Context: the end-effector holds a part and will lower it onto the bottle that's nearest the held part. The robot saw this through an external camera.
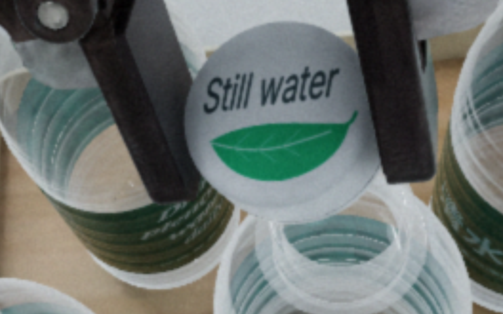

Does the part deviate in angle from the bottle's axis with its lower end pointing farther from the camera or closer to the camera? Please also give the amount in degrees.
farther, 10 deg
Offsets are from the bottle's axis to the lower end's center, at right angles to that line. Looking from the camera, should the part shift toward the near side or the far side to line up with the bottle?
Near side
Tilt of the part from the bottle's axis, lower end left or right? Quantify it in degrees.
right, 11 deg
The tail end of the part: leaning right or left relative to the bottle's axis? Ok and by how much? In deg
left, 11 deg
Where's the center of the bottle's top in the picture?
(339,208)
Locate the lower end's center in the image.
(295,133)
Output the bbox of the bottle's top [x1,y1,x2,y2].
[267, 142, 415, 276]
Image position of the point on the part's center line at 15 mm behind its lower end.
(275,113)
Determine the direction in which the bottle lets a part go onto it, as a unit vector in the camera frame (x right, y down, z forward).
[0.26, 0.31, 0.91]
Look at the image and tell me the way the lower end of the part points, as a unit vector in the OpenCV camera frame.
[0.43, 0.13, 0.89]
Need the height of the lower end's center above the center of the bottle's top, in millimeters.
8.2 mm
